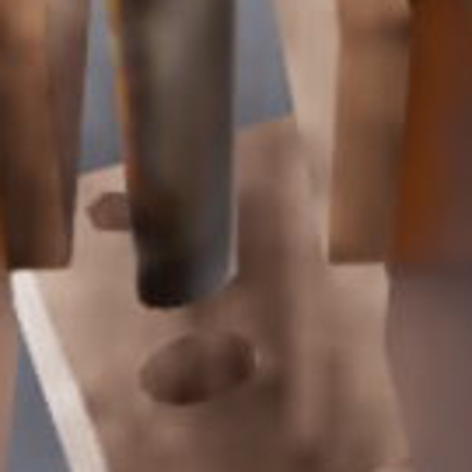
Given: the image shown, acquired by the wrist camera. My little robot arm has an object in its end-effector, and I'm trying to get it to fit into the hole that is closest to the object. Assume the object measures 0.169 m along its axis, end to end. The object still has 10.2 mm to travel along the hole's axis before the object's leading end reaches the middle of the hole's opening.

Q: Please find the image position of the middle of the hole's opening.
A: (198, 366)
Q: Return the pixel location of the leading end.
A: (186, 290)
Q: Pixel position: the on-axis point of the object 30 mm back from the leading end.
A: (178, 52)
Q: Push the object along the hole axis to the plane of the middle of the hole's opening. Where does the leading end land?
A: (190, 365)
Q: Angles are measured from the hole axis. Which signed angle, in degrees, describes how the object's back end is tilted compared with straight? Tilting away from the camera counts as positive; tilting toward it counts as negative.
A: -3.9°
